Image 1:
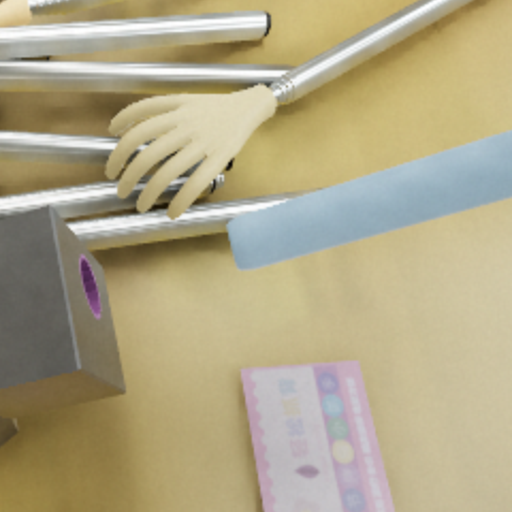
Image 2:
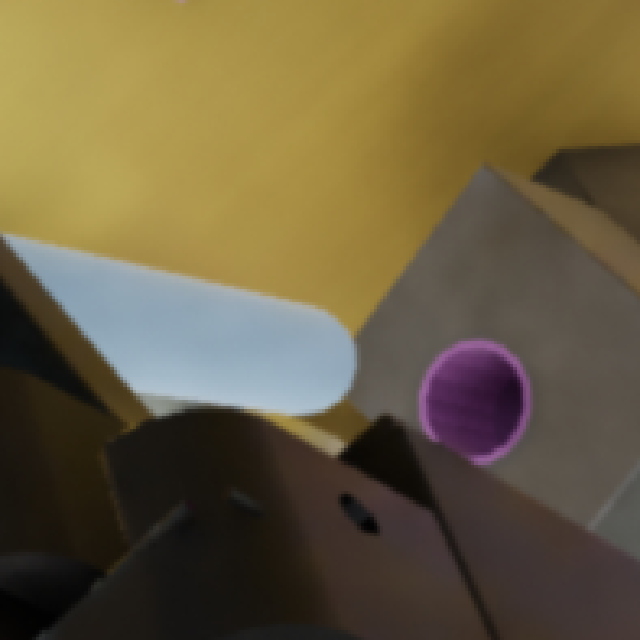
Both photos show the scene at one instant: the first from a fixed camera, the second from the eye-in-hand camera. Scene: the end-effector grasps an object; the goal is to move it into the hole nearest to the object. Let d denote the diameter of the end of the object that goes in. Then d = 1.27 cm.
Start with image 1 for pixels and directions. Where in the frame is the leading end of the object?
[231, 247]
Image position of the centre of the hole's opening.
[90, 287]
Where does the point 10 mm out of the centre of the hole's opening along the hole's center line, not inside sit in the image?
[130, 276]
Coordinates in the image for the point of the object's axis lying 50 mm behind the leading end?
[480, 173]
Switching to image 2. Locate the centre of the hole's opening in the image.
[474, 402]
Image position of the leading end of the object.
[316, 362]
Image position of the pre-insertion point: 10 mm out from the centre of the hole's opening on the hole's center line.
[435, 392]
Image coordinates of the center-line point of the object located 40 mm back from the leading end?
[121, 325]
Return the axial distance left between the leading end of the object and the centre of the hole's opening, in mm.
34.0 mm
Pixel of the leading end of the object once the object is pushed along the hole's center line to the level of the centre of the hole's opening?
[457, 397]
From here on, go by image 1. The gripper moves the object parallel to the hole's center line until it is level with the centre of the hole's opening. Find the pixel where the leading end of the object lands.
[92, 285]
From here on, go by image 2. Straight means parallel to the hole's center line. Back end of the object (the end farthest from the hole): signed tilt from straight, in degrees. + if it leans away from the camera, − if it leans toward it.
-3.0°
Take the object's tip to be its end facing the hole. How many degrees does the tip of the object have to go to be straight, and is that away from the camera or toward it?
3.0°, toward the camera
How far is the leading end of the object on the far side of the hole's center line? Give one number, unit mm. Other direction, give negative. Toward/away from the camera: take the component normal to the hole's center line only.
2.5
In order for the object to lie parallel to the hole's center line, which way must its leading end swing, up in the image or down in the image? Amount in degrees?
Down, 1.4°
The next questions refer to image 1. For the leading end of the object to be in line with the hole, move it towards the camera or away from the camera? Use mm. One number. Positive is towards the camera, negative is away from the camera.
2.5
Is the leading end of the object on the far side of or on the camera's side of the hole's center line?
Far side
